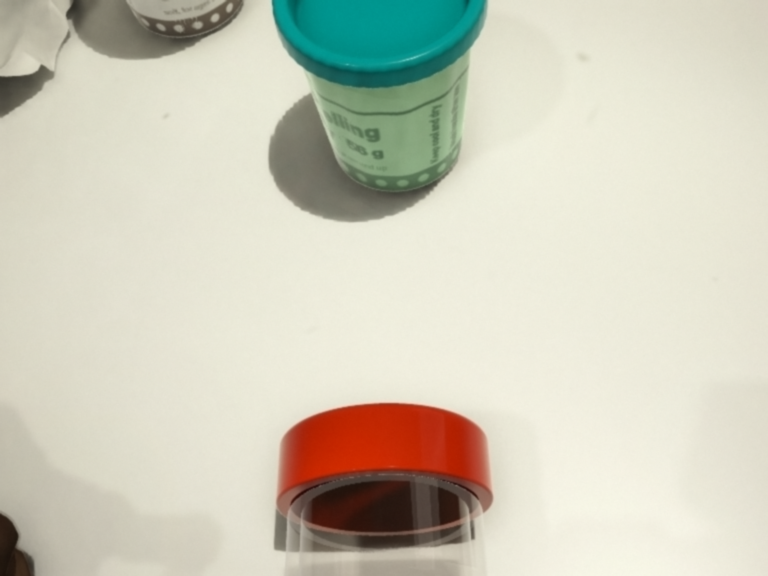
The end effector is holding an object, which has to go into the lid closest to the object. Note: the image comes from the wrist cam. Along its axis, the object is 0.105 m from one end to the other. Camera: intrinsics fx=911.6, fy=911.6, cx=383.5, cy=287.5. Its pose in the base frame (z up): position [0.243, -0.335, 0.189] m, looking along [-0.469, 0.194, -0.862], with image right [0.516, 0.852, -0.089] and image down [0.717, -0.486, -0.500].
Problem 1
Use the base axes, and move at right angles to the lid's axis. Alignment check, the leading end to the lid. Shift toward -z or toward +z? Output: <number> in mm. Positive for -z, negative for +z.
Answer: +5.9

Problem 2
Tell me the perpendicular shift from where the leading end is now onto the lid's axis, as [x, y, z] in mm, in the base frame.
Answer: [-0.3, -0.4, -5.9]

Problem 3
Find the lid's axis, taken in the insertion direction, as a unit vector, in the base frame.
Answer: [-0.86, 0.50, 0.00]

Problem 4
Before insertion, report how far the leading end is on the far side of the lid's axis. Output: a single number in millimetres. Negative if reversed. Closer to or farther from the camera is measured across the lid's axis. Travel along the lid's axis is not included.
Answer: -5.9

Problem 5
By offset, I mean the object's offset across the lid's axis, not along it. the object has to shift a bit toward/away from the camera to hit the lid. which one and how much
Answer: away, 5.9 mm

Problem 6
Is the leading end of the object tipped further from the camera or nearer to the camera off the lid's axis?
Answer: further

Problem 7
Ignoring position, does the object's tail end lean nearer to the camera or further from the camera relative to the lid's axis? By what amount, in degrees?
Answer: nearer, 7°

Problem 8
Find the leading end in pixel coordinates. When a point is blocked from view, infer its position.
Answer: [384, 515]

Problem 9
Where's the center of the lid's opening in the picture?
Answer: [384, 505]

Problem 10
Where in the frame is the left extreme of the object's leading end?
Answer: [287, 517]

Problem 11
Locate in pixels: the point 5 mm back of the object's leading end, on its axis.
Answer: [385, 540]

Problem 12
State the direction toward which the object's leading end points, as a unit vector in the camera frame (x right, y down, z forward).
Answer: [-0.02, -0.80, 0.60]

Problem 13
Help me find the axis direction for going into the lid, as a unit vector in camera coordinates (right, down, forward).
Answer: [-0.02, -0.87, 0.50]

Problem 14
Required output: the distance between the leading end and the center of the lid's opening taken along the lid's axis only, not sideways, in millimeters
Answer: 3.9 mm

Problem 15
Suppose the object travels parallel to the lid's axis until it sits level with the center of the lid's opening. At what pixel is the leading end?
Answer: [384, 496]

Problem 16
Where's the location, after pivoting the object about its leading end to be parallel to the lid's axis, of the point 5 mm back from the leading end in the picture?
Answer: [385, 541]

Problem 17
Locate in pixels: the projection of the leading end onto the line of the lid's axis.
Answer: [385, 523]
